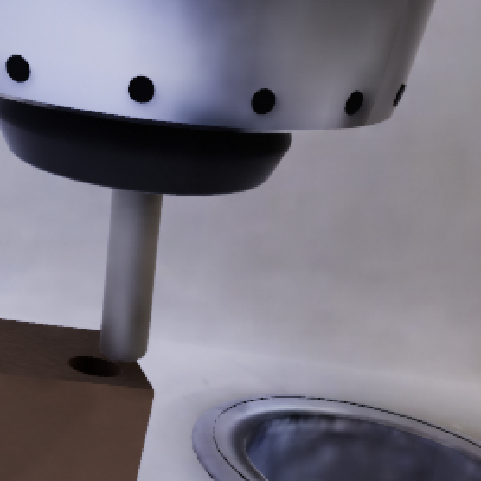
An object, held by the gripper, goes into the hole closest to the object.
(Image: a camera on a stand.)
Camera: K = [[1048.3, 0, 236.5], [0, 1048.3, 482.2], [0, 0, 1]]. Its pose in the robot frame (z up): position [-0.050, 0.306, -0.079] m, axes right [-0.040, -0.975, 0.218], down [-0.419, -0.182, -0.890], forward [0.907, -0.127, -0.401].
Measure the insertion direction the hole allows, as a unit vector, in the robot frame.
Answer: [0.00, 0.00, -1.00]
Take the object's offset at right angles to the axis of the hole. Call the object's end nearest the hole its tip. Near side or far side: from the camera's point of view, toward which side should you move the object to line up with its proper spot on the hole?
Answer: Near side
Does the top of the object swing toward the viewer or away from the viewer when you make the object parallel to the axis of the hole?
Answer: away
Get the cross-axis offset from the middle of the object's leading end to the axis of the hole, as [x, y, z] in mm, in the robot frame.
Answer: [-1.7, 4.0, 0.0]
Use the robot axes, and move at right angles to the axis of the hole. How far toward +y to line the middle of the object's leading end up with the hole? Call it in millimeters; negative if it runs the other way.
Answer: 4.0
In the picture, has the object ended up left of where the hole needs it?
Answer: No
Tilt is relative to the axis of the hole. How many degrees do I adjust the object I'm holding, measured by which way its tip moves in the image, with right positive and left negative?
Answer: -5°
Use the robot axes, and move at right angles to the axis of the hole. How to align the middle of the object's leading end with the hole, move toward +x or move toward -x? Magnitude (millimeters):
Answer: 1.7 mm -x
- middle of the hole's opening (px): (95, 366)
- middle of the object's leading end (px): (122, 355)
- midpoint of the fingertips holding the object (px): (149, 68)
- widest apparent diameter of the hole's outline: 56 px
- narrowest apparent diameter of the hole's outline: 18 px
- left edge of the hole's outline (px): (67, 361)
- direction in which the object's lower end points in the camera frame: [-0.13, 0.87, 0.48]
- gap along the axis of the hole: 2.1 mm
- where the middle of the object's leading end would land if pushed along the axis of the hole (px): (120, 367)
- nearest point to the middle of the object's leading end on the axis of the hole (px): (97, 354)
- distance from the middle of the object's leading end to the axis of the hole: 4.4 mm
